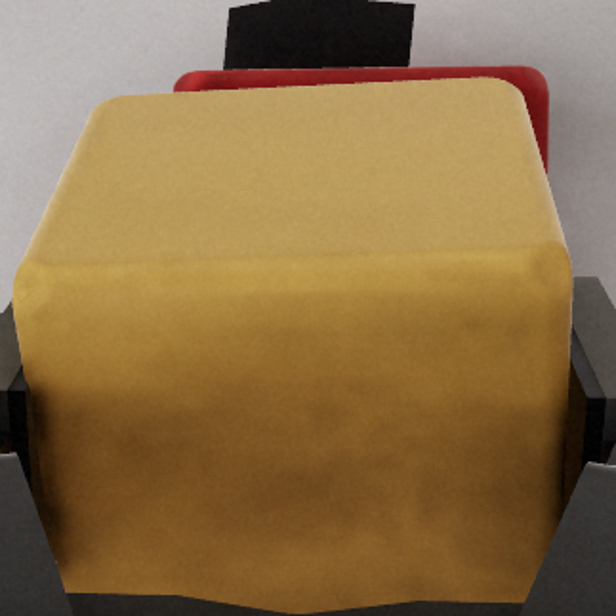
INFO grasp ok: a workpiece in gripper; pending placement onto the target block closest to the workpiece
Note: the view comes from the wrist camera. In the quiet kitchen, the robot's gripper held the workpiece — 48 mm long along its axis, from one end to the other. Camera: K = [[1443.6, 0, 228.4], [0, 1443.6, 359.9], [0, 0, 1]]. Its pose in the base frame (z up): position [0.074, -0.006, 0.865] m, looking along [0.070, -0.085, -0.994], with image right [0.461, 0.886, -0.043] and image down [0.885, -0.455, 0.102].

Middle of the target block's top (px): [360, 255]
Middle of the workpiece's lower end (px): [313, 272]
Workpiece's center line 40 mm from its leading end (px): [301, 458]
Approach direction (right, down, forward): [0.04, -0.10, 0.99]
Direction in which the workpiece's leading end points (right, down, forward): [0.08, -0.49, 0.87]
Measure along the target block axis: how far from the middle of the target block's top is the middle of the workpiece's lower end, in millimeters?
Can't tell exactly when looking along the axis: roughly 0 to 16 mm. A look from the side would settle it.
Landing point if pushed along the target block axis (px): [312, 268]
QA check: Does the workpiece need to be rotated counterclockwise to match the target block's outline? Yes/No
No
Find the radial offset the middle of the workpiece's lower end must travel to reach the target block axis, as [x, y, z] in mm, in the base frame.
[1.3, 6.3, 0.0]
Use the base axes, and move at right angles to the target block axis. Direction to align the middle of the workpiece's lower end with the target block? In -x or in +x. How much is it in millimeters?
+x, 1 mm
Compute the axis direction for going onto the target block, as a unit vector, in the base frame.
[0.00, 0.00, -1.00]
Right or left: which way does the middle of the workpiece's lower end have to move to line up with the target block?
Right
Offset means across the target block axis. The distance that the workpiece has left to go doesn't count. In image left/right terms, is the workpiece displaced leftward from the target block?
Yes
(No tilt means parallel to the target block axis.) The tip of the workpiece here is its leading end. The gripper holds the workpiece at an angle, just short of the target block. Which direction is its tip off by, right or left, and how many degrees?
Right, 2 degrees
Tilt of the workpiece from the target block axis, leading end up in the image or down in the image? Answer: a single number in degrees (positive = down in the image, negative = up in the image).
-24
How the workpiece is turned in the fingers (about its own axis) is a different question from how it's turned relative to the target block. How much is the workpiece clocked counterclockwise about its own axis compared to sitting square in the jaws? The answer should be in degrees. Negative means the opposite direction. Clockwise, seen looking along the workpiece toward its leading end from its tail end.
+3
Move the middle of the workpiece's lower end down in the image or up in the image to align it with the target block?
Up
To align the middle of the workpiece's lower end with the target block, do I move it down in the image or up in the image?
Up
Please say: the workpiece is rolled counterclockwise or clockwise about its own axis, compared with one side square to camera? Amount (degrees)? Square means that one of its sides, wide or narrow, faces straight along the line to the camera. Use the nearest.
Counterclockwise, 6°
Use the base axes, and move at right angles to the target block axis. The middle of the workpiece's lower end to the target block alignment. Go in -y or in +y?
+y
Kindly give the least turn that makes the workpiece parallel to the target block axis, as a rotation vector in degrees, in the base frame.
[-13, -20, 0]
